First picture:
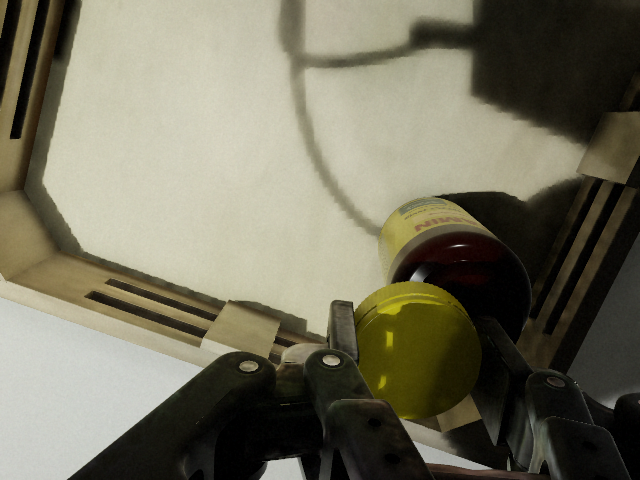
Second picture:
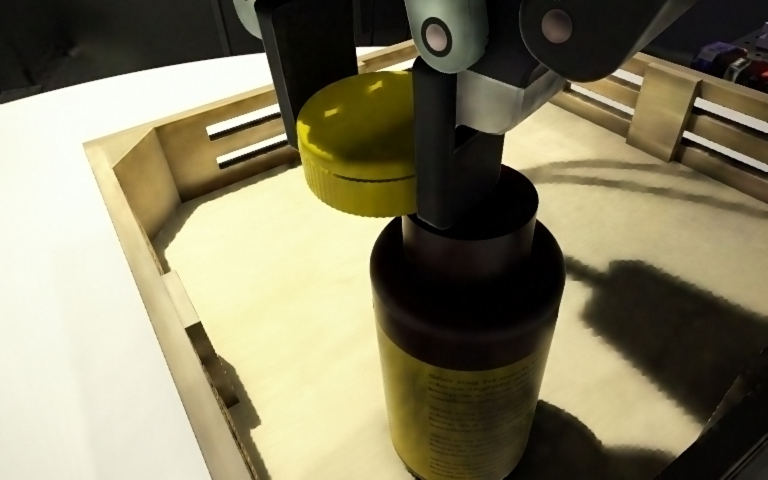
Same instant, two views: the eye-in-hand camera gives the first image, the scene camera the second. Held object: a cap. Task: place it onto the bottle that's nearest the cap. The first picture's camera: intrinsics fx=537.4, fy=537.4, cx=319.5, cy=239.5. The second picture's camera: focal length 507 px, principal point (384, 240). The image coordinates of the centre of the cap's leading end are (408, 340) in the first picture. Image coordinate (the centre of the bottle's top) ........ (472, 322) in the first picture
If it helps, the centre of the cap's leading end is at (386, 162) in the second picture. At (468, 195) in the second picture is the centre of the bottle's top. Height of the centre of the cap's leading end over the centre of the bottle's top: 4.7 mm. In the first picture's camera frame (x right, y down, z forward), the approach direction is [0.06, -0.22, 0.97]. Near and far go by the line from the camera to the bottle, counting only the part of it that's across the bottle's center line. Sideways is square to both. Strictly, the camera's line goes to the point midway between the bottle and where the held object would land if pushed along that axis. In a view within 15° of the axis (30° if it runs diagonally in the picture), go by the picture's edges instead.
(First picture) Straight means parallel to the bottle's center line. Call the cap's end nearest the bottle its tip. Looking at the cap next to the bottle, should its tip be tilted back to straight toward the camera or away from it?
Its tip should be tilted back away from the camera.
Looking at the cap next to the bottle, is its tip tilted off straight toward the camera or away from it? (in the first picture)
Its tip is tilted off toward the camera.
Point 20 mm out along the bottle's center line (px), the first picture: (487, 348)
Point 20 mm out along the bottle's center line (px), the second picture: (472, 118)
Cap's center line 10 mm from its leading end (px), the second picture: (383, 127)
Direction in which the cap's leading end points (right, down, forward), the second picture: [0.07, 0.70, 0.71]
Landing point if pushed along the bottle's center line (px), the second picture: (387, 178)
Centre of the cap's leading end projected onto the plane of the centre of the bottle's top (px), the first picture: (407, 334)
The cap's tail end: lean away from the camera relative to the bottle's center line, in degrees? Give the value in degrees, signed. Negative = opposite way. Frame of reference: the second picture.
-4
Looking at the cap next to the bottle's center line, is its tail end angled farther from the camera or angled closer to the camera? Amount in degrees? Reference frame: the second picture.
Closer, 4°
